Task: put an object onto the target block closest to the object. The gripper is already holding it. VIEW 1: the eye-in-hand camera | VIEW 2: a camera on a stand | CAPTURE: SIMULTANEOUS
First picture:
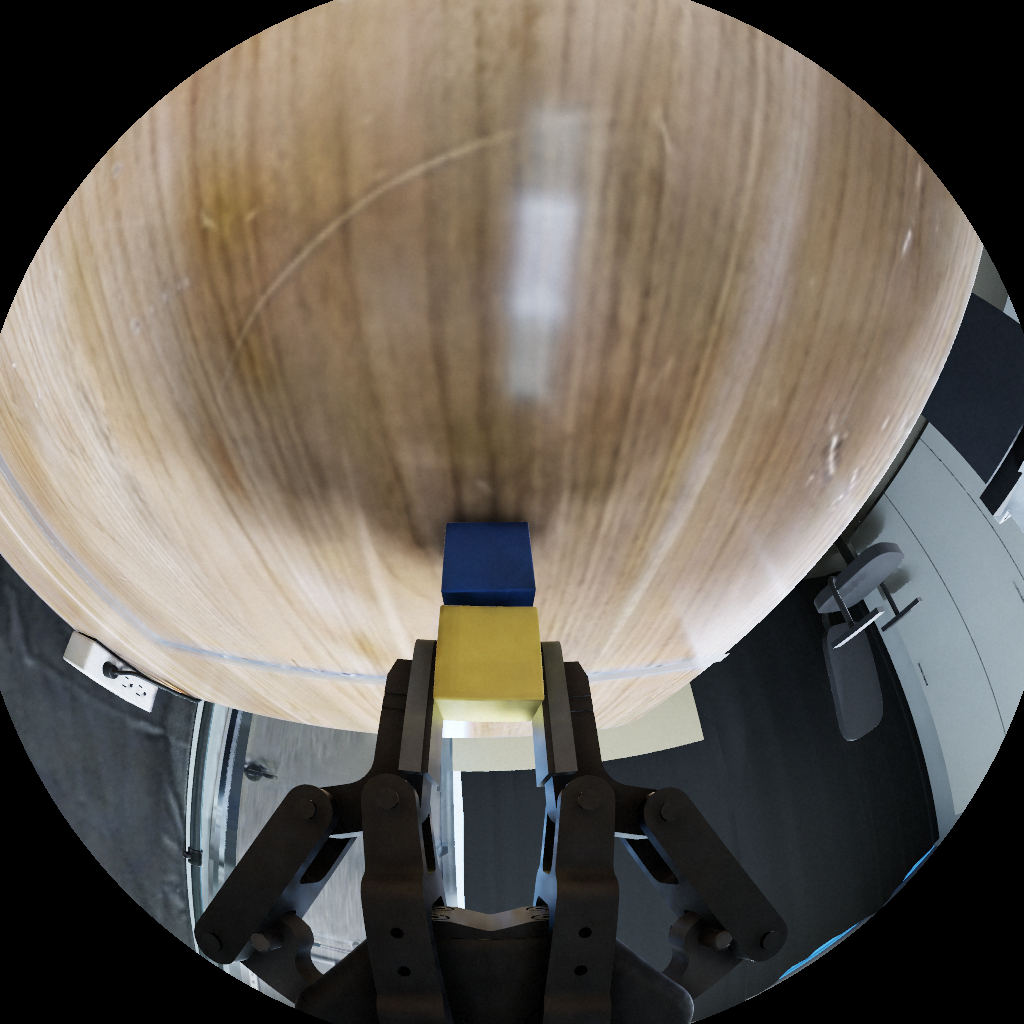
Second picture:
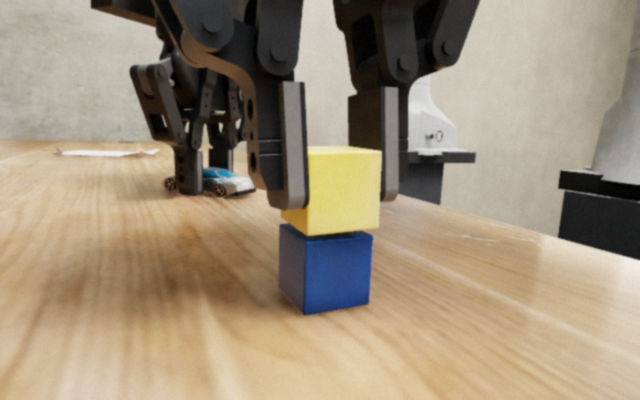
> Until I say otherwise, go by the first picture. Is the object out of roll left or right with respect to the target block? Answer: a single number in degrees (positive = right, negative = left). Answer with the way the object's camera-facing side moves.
+1
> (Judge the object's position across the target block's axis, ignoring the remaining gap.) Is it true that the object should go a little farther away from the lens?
No
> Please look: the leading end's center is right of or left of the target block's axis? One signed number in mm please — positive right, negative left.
-0.3
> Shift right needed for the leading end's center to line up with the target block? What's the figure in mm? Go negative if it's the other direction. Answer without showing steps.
+0.3
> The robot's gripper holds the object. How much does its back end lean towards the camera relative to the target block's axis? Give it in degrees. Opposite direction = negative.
-1
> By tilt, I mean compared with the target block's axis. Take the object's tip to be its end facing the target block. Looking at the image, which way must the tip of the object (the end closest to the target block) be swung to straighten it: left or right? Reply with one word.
left
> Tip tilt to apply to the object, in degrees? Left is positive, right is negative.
+2°
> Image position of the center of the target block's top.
[488, 614]
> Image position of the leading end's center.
[488, 626]
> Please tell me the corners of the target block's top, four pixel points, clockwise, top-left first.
[440, 591], [537, 590], [529, 632], [448, 633]
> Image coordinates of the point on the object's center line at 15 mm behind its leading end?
[487, 675]
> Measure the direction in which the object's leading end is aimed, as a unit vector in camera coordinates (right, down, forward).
[-0.03, -0.72, 0.69]
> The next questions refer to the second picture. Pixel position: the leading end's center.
[327, 223]
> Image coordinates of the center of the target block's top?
[324, 229]
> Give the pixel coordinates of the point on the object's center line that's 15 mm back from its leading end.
[328, 180]
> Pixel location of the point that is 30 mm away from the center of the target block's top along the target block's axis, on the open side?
[328, 143]
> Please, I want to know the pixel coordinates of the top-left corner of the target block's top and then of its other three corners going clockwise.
[278, 223], [339, 219], [374, 235], [305, 241]
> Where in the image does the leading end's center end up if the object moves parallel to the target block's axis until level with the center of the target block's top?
[327, 230]
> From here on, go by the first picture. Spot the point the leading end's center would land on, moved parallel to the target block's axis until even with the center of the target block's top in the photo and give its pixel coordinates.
[487, 618]
